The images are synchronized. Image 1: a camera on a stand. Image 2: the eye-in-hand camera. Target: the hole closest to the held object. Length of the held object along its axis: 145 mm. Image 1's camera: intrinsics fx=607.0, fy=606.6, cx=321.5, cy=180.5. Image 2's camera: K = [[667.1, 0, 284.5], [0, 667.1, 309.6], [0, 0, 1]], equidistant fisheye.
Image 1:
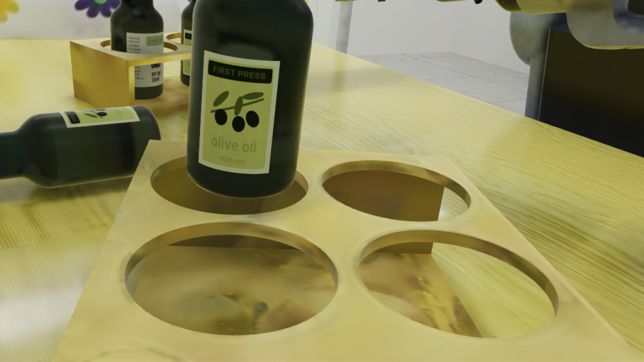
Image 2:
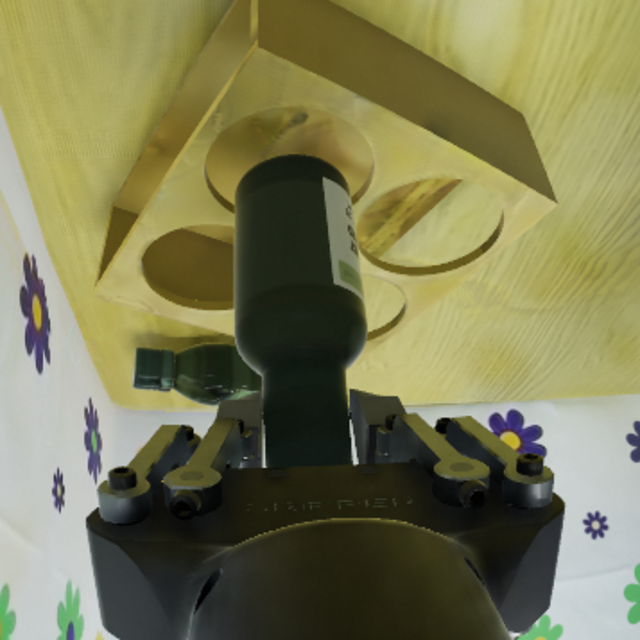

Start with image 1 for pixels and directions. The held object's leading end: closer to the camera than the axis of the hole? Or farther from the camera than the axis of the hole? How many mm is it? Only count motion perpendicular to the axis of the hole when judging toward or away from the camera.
Closer, 5 mm
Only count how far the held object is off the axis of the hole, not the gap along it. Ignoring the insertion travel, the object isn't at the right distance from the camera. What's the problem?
It's too close to the camera.
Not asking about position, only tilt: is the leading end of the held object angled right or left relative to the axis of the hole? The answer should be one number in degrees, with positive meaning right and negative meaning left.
-1
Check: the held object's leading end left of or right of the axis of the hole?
Right
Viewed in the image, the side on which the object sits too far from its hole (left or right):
Right
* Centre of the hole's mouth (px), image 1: (231, 180)
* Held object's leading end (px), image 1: (240, 179)
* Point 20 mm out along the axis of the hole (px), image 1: (233, 137)
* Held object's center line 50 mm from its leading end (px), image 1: (250, 66)
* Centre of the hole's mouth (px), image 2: (289, 172)
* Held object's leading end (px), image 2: (291, 188)
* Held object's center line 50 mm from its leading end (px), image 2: (298, 290)
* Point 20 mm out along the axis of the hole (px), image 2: (291, 208)
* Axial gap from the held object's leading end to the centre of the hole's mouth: 3 mm
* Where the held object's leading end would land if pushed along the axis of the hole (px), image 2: (291, 183)
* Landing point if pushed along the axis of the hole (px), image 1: (240, 185)
